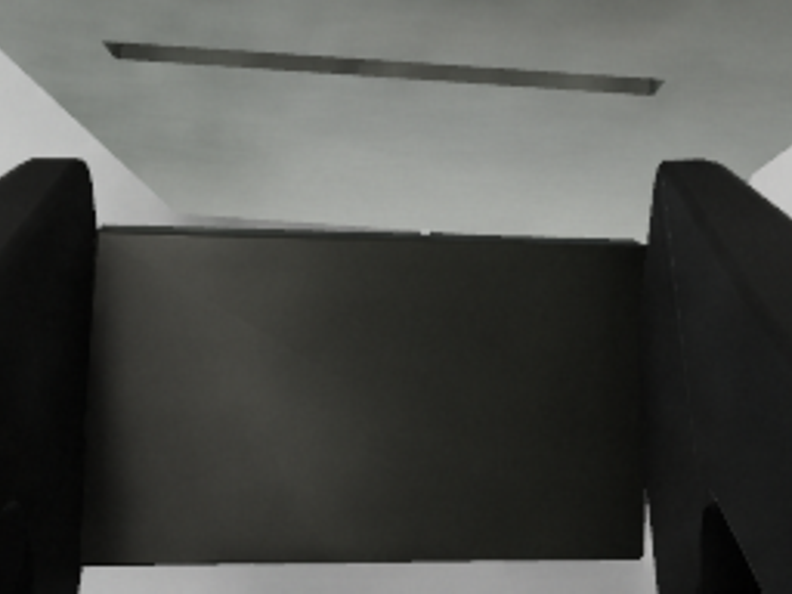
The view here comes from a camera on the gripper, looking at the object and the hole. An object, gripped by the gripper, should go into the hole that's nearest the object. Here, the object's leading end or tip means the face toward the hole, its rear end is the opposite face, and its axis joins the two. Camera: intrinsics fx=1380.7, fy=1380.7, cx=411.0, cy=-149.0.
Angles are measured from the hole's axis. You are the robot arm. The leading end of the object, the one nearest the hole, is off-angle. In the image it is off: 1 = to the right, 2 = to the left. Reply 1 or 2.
2
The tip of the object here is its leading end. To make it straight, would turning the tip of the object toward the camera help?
No
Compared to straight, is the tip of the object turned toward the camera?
Yes
